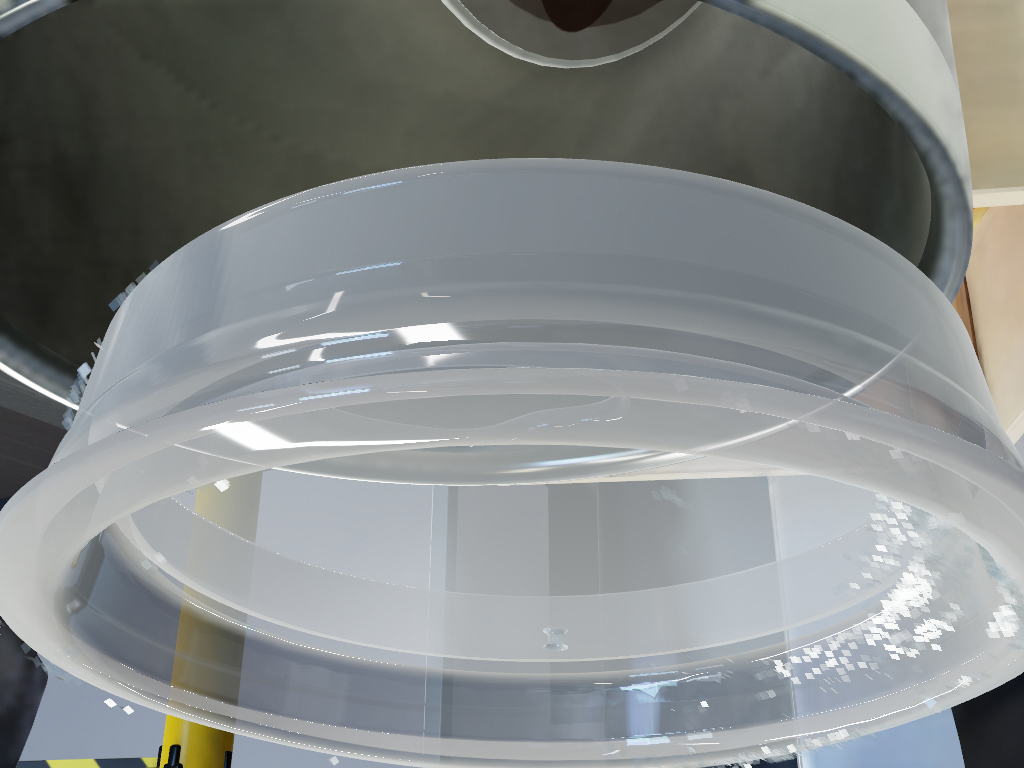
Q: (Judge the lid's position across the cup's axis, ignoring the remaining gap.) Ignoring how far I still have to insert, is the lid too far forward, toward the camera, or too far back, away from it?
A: It's too far back.

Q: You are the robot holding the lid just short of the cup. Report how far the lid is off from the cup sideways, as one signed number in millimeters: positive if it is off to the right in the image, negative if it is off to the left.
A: +7.6 mm

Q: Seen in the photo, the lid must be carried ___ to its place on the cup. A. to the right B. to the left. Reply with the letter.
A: B

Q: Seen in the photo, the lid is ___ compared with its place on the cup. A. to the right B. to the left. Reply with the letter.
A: A

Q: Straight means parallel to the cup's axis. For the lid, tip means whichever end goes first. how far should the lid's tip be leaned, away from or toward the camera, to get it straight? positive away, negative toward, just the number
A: -8°
